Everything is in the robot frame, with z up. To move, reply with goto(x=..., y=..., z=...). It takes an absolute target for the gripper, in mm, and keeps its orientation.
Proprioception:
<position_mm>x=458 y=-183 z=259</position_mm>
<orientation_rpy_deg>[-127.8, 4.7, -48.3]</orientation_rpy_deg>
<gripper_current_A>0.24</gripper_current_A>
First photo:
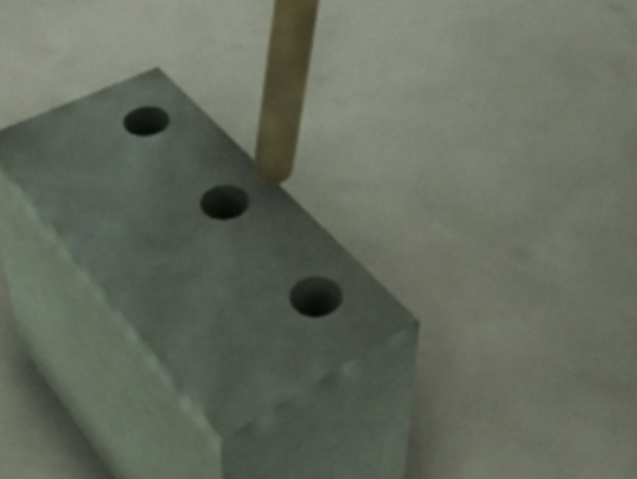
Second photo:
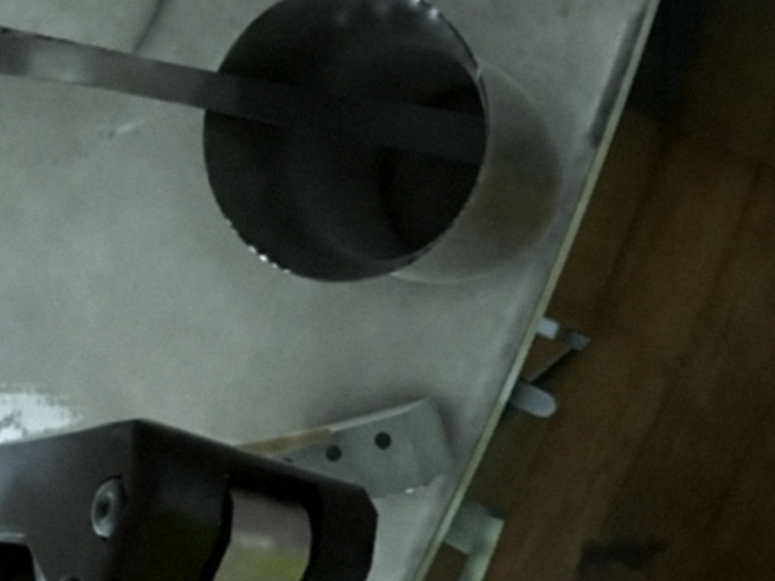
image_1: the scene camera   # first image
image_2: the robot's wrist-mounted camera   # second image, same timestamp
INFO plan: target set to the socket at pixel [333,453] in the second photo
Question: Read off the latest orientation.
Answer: [-127.8, 4.7, -48.3]
